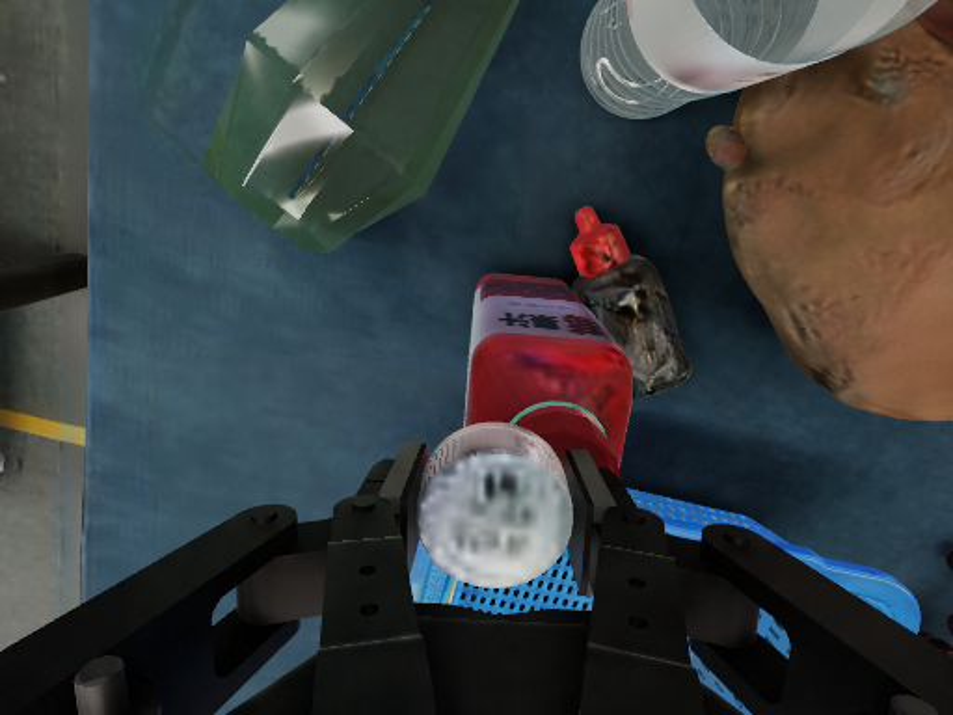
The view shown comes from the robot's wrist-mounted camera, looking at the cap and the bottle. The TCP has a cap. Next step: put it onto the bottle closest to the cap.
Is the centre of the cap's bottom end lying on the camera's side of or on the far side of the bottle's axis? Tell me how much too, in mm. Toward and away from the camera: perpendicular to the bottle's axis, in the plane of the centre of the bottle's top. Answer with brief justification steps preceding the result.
Leading end at (493, 489), bottle at (561, 484)
Gap along the axis ≈ 5.8 mm
Pushed straight on, it lands at (493, 478)
Its miss has a component of 15.1 px towards the camera
Scale that way ≈ 3.03 px/mm
Offset = 15.1 / 3.03 = 5.0 mm
=> 5.0 mm to the camera's side
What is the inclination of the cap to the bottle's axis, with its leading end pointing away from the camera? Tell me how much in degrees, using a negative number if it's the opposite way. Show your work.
Leading end at (493, 489)
10 mm back along its center line: (494, 508)
If it were straight, that would be at (494, 510)
The difference has a component of 2.2 px towards the camera
At about 3.31 px/mm, that's 2.2 / 3.31 = 0.7 mm
Its back end leans asin(0.7 / 10) = 4° that way, so its leading end points away from the camera
=> +4
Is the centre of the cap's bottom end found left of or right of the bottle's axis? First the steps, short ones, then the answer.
Leading end at (493, 489), bottle at (561, 484)
Gap along the axis ≈ 5.8 mm
Pushed straight on, it lands at (493, 478)
Its miss has a component of 67.2 px left
Scale that way ≈ 3.48 px/mm
Offset = 67.2 / 3.48 = 19.3 mm
=> left
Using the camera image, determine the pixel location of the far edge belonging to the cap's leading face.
(504, 551)
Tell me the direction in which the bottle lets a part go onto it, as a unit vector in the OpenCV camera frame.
[0.01, -0.32, 0.95]
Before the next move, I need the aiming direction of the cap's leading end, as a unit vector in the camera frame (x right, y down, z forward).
[0.02, -0.26, 0.97]
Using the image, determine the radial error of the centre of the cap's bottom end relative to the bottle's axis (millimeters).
19.9
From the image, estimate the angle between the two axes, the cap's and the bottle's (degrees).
4
